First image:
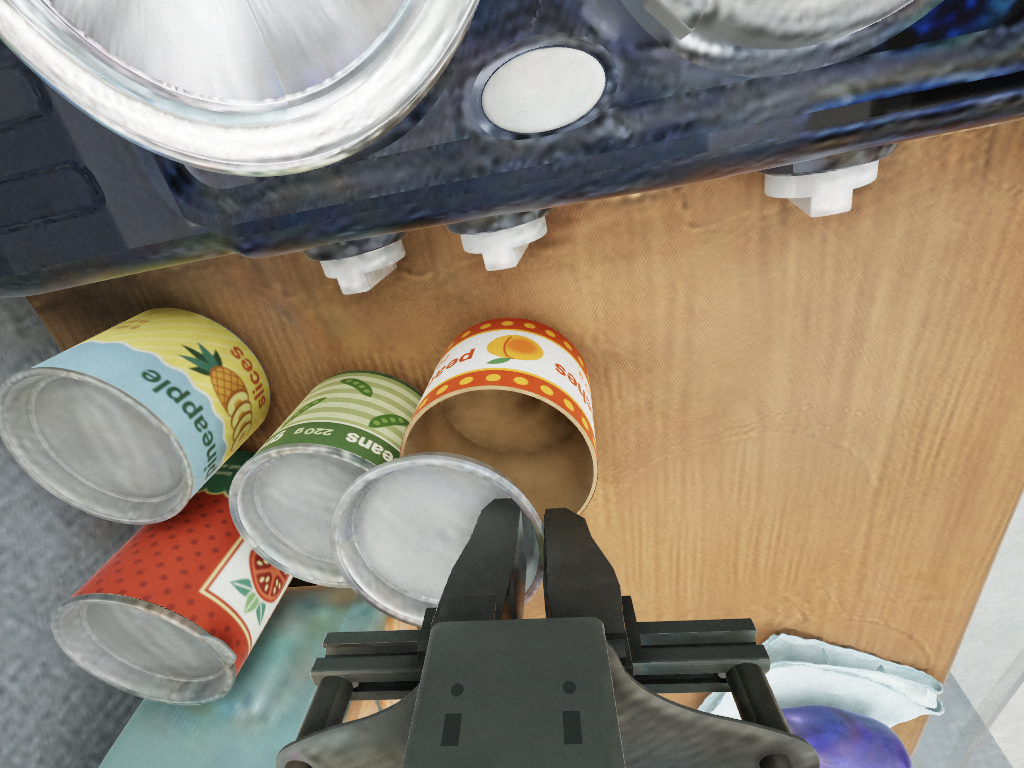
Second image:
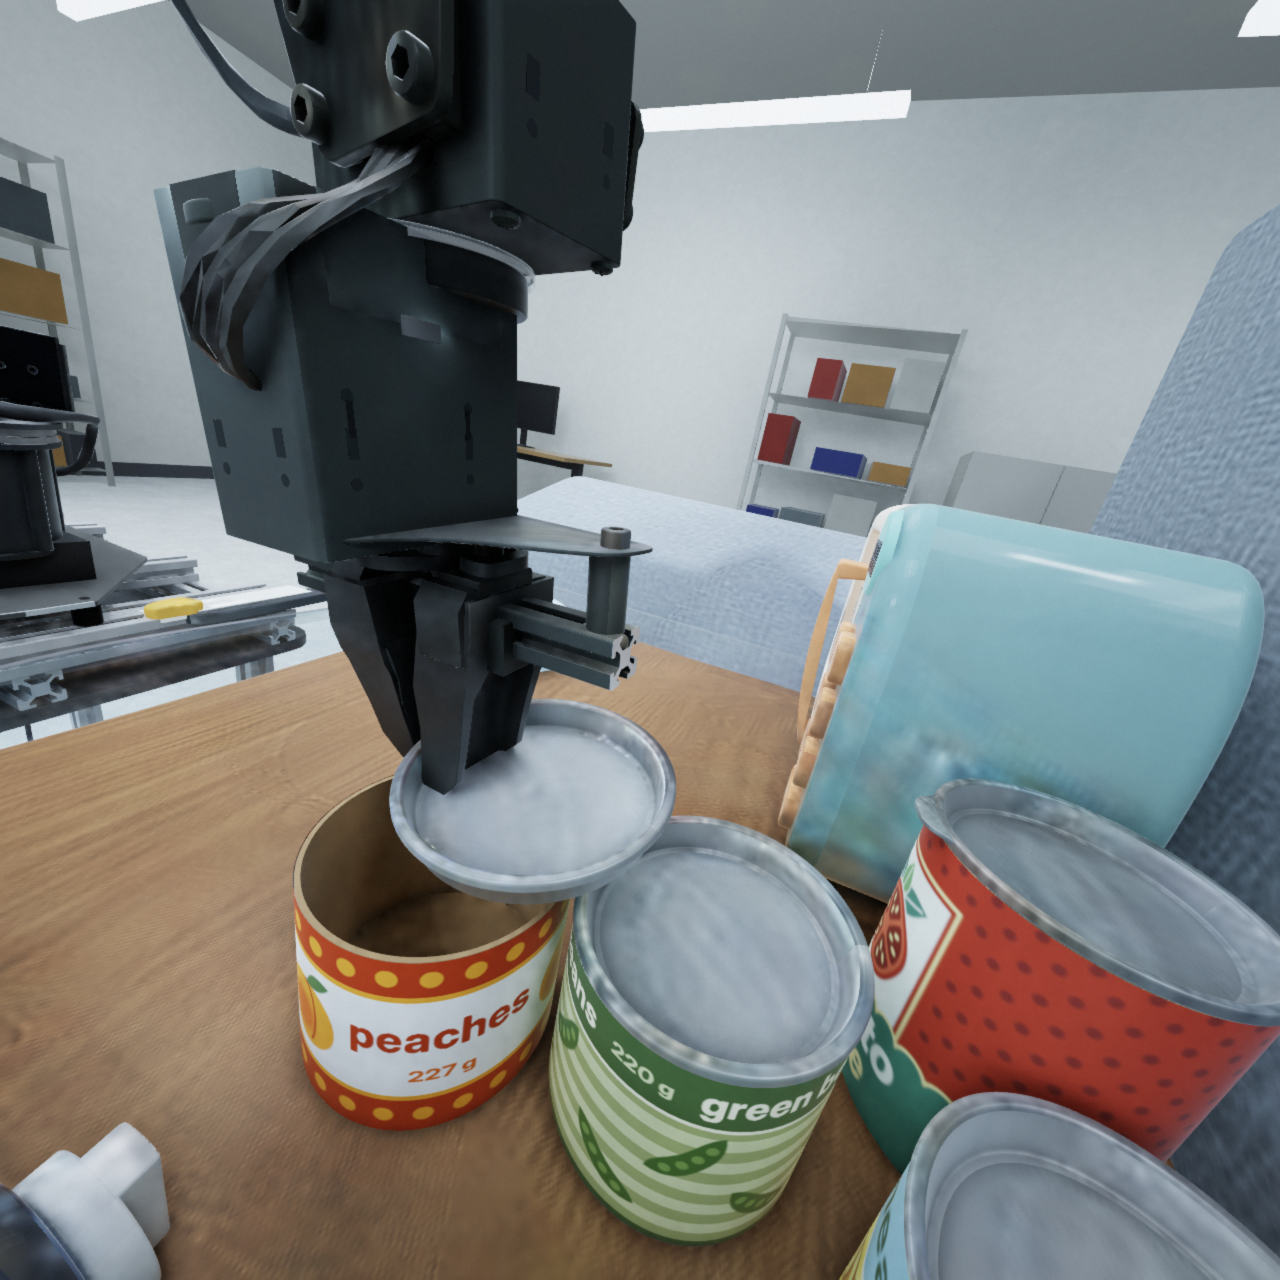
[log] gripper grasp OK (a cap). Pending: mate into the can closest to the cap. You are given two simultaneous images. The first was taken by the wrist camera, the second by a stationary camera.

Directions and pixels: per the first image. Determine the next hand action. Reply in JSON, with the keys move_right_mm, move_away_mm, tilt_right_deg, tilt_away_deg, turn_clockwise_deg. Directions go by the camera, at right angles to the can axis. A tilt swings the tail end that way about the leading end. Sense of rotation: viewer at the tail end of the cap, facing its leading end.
{"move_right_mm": 12.5, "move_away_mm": -16.9, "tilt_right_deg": 0, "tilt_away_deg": 6, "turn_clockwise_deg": 0}
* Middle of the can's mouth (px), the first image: x=497, y=471
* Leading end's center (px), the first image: x=443, y=532
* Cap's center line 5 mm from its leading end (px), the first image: x=440, y=543
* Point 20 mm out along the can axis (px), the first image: x=489, y=515
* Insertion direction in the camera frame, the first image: [0.09, -0.49, 0.87]
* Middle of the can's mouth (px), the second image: x=449, y=842
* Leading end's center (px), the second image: x=540, y=799
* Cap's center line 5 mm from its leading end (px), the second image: x=540, y=783
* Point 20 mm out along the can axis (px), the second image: x=453, y=775
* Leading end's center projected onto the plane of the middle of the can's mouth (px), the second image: x=533, y=846
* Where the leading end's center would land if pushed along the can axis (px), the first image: x=452, y=499
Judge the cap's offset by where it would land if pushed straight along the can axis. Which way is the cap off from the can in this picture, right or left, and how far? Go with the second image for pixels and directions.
Right, 21.0 mm
